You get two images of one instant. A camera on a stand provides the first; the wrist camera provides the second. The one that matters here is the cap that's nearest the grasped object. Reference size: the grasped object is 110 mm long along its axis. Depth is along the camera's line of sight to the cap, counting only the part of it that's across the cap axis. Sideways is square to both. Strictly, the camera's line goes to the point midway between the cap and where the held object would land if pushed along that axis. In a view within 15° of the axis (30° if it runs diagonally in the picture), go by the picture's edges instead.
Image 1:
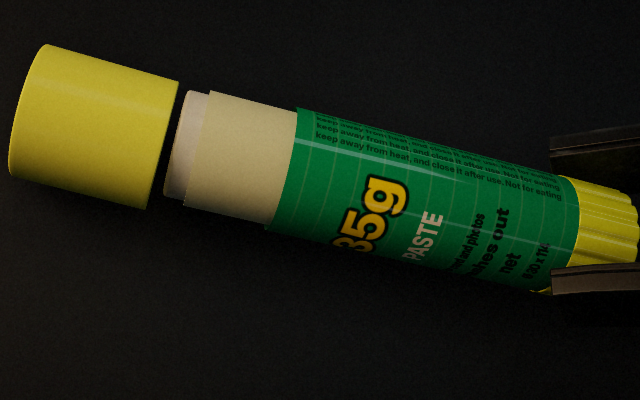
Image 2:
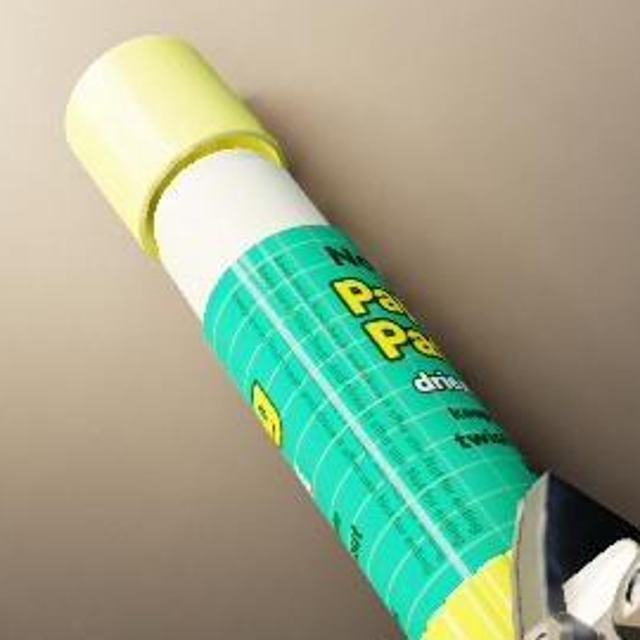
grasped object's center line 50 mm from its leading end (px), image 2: (357, 398)
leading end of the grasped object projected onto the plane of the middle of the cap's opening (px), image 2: (209, 197)
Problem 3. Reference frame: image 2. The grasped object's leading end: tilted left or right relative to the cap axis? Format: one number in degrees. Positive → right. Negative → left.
2
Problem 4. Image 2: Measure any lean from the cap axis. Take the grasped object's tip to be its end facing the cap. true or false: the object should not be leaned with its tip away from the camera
true
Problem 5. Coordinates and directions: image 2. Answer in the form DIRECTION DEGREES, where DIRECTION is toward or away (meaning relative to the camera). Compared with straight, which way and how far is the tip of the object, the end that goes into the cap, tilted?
away 3
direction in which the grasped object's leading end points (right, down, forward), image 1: [-0.96, -0.23, -0.19]
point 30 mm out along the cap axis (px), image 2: (302, 312)
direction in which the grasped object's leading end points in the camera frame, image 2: [-0.51, -0.72, 0.47]
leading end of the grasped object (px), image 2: (216, 206)
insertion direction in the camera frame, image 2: [-0.54, -0.72, 0.43]
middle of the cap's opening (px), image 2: (215, 202)
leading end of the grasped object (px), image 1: (174, 142)
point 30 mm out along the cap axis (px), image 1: (287, 179)
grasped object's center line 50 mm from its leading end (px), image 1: (381, 193)
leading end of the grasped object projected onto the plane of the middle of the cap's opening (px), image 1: (164, 139)
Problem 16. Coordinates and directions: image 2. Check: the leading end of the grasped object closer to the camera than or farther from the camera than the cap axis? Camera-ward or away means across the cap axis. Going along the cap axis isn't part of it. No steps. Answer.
closer
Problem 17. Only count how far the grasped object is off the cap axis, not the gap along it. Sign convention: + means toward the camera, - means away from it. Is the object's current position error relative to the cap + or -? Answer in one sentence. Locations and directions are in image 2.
The error is +.
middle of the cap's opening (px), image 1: (162, 146)
